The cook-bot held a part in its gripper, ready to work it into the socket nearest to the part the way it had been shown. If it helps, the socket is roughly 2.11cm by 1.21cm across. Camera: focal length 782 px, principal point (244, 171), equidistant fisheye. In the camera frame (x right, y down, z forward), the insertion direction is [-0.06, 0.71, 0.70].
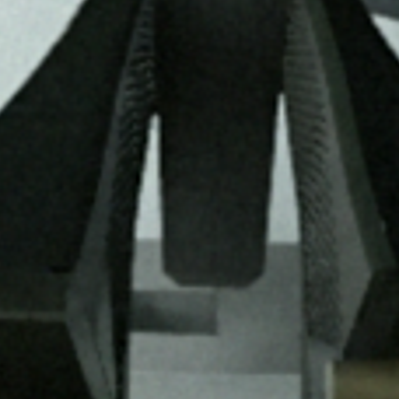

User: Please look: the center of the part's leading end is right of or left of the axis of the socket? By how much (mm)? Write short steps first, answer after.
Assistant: Leading end at (213, 279), socket at (173, 312)
Gap along the axis ≈ 15.0 mm
Pushed straight in, it lands at (211, 320)
Its miss has a component of 37.4 px right
Scale that way ≈ 4.51 px/mm
Offset = 37.4 / 4.51 = 8.3 mm
Final answer: Right, 8.3 mm
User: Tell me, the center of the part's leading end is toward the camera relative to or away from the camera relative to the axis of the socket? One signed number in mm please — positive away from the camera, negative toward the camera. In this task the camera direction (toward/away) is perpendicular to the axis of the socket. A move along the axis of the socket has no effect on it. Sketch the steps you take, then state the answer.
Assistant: Leading end at (213, 279), socket at (173, 312)
Gap along the axis ≈ 15.0 mm
Pushed straight in, it lands at (211, 320)
Its miss has a component of 7.9 px toward the camera
Scale that way ≈ 3.69 px/mm
Offset = 7.9 / 3.69 = 2.1 mm
Final answer: -2.1
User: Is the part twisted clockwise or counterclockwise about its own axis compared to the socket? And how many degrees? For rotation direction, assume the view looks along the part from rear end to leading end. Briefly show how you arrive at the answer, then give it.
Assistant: Across its leading end, its midline runs from (176, 279) to (249, 280)
Matched to the socket, that would run from (176, 279) to (249, 280)
So it's rolled about 0°
Final answer: 0 deg
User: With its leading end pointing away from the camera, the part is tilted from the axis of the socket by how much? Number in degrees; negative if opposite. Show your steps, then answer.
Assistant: If it were straight, the part would be seen about 37° from end-on
It's seen about 41° from end-on
Its rear end leans 41 - 37 = 4° away from the camera, so its leading end points toward the camera
Final answer: -4
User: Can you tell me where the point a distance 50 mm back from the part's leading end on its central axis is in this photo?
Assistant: (218, 77)
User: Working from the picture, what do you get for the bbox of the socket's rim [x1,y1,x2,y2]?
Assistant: [124, 288, 221, 335]
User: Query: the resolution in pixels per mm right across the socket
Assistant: 4.5
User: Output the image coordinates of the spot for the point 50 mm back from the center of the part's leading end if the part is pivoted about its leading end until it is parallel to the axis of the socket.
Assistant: (223, 89)
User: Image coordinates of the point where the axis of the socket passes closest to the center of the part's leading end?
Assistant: (173, 270)
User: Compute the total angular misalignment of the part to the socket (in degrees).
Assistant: 4 deg
